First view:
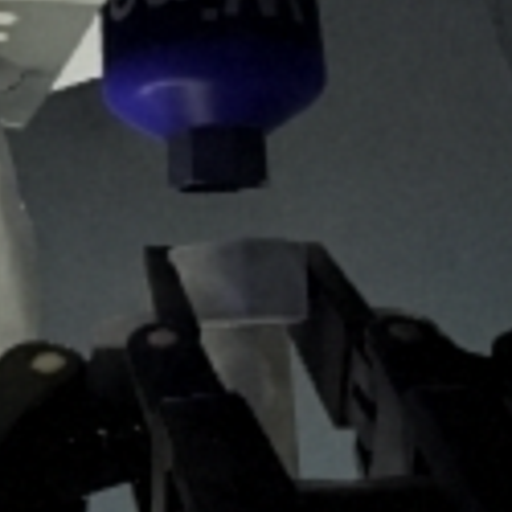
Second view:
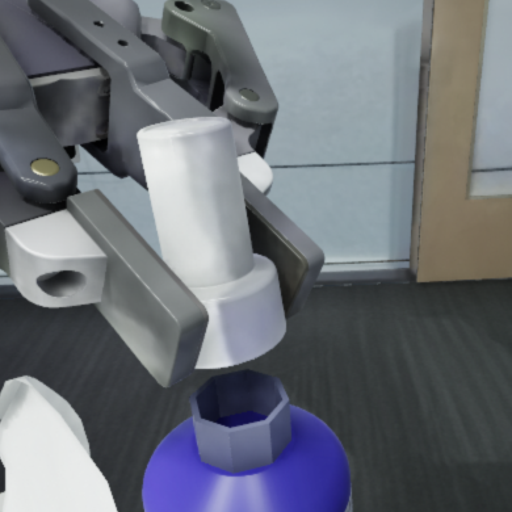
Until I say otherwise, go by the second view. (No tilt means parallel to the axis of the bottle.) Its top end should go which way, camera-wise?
Toward the camera.
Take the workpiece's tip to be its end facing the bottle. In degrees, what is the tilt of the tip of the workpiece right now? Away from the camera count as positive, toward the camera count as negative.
-4°
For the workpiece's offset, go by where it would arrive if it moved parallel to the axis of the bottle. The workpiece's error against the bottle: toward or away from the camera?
Away
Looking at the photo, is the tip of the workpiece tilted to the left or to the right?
To the right.
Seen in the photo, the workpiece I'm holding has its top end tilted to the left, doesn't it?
Yes
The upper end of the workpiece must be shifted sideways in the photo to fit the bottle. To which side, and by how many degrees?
Right, 3°
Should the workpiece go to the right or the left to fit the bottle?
It should go to the right.
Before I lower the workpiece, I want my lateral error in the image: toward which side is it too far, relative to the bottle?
The left.
